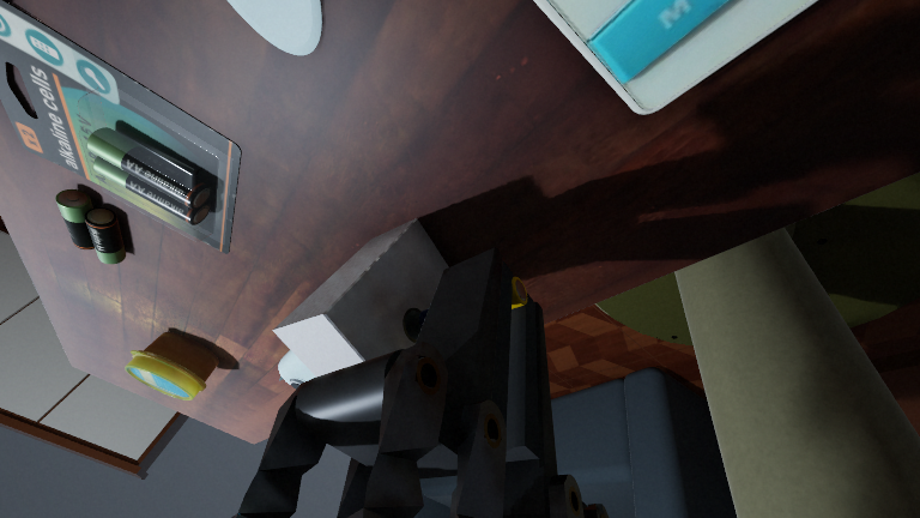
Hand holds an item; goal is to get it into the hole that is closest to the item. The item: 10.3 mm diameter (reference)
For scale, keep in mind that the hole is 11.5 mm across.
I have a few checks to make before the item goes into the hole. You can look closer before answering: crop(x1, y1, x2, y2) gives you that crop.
crop(360, 260, 480, 380)
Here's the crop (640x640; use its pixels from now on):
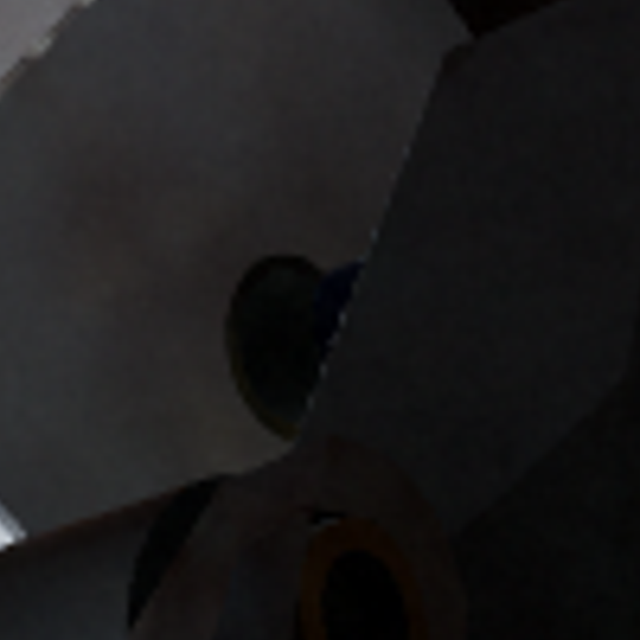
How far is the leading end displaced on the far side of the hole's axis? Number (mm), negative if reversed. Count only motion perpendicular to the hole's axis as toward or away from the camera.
2.3
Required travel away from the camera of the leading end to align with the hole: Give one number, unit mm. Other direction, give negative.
-2.3
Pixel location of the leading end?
x=340, y=337
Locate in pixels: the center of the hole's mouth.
x=294, y=346
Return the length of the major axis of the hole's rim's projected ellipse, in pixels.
154 px
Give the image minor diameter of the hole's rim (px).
105 px
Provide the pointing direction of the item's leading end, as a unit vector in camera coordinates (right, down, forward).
[-0.81, 0.35, 0.48]
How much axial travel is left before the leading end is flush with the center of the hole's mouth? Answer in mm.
2.6 mm
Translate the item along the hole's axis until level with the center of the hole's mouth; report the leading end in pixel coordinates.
x=315, y=343
